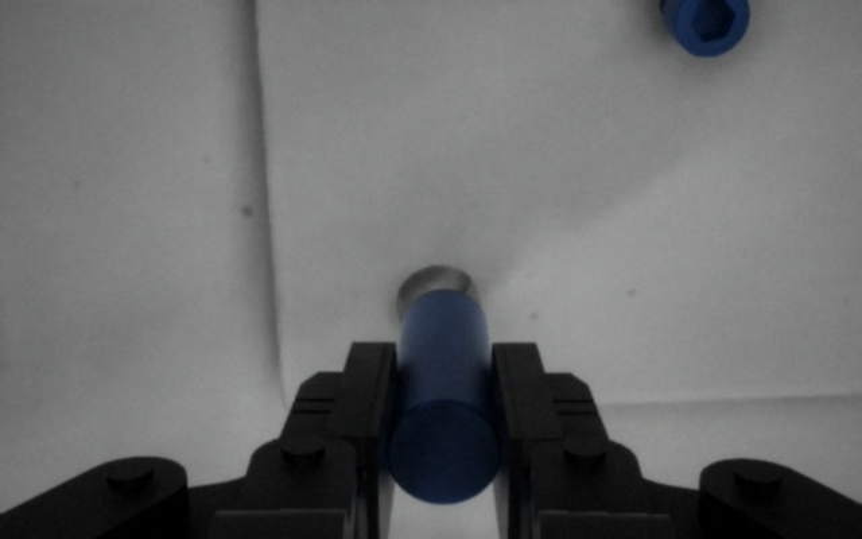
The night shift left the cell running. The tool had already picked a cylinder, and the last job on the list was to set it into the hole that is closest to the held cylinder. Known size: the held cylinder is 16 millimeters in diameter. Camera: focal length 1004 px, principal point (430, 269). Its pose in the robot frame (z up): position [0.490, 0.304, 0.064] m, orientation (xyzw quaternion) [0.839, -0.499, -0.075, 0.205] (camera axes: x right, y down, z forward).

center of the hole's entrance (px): (438, 304)
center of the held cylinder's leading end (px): (444, 329)
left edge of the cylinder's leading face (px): (402, 336)
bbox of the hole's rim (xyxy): [396, 265, 480, 340]
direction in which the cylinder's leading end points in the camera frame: [0.01, -0.28, 0.96]

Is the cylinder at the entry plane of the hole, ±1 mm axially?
no
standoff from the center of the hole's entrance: 14.1 mm
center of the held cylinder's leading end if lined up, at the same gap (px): (444, 338)
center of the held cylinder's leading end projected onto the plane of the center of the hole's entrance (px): (438, 295)

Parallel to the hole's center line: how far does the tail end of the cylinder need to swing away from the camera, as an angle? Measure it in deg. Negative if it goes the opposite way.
9

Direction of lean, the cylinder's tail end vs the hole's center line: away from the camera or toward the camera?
toward

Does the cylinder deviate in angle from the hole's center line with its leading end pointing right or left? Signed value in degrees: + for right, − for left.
4

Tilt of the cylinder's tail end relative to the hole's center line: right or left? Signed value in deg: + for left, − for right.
4

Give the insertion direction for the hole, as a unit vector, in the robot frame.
[0.00, 0.00, -1.00]

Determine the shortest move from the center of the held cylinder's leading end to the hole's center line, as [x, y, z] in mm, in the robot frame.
[-1.7, -1.0, 0.0]

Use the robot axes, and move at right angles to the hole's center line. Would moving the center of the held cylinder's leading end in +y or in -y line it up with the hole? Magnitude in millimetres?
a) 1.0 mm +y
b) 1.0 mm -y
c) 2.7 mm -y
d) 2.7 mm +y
b

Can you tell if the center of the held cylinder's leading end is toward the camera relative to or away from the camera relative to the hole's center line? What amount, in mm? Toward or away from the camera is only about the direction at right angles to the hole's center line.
1.9 mm toward
